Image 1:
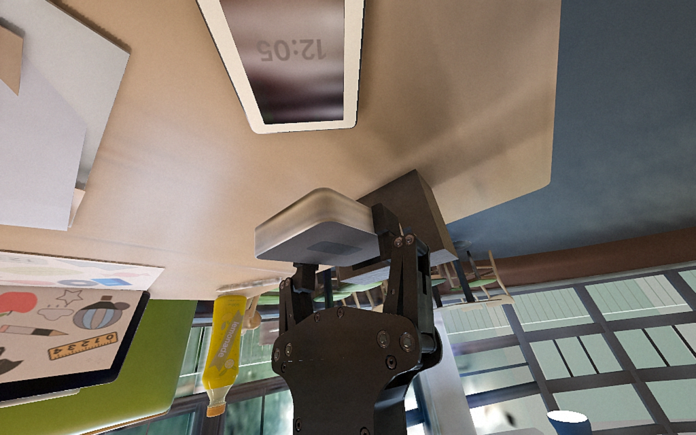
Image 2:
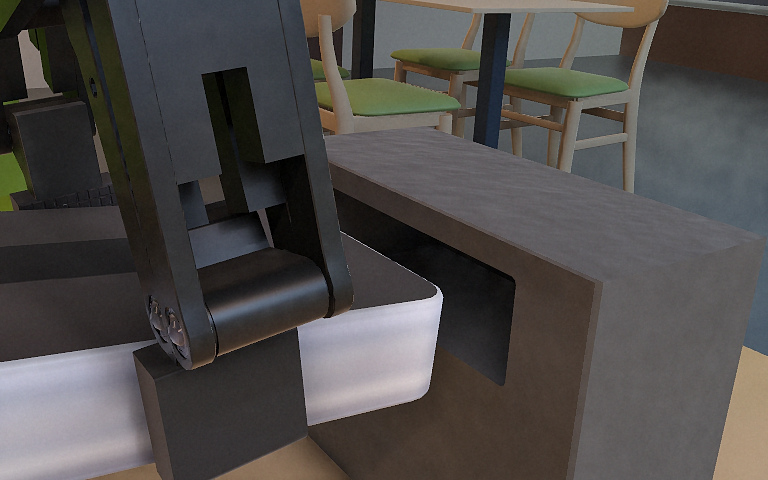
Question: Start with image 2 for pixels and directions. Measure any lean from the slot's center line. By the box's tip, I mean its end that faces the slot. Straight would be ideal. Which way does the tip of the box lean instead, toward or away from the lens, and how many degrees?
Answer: Away from the lens, 3°

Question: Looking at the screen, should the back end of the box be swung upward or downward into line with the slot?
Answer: downward

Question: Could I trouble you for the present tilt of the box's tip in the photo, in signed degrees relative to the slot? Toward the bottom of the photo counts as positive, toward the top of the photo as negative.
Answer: +5°

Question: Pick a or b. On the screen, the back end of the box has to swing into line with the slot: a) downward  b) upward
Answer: a
